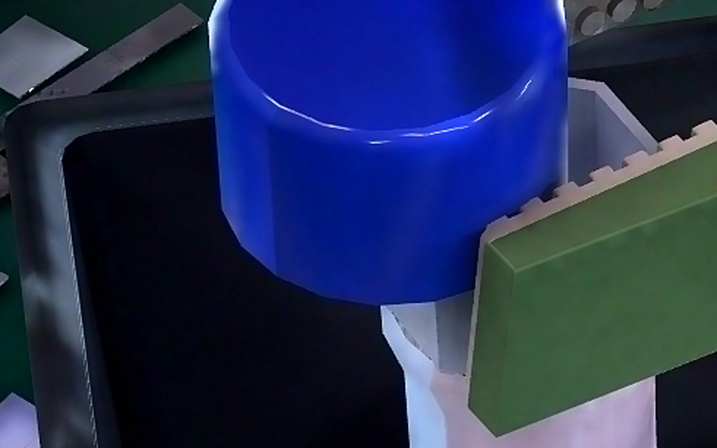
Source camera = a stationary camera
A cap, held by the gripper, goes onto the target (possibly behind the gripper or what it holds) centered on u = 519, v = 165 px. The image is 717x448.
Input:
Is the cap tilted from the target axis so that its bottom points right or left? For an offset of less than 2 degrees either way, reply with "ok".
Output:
ok
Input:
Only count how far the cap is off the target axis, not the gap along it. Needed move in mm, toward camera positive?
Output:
-8.6 mm
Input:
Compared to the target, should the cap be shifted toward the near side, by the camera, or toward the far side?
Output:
Toward the far side, 8.6 mm.
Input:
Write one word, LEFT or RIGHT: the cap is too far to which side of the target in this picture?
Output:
LEFT
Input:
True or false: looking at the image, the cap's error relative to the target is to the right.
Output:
False
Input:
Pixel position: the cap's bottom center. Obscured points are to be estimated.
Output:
(393, 178)
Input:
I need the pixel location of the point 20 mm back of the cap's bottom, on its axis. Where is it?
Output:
(387, 31)
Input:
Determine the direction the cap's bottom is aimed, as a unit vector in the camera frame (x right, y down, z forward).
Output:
[-0.01, 0.67, 0.74]
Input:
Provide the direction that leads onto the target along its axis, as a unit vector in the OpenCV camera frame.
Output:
[0.01, 0.67, 0.74]
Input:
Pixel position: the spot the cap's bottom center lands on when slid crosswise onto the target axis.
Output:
(517, 109)
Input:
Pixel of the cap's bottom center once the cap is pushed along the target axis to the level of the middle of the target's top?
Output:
(397, 233)
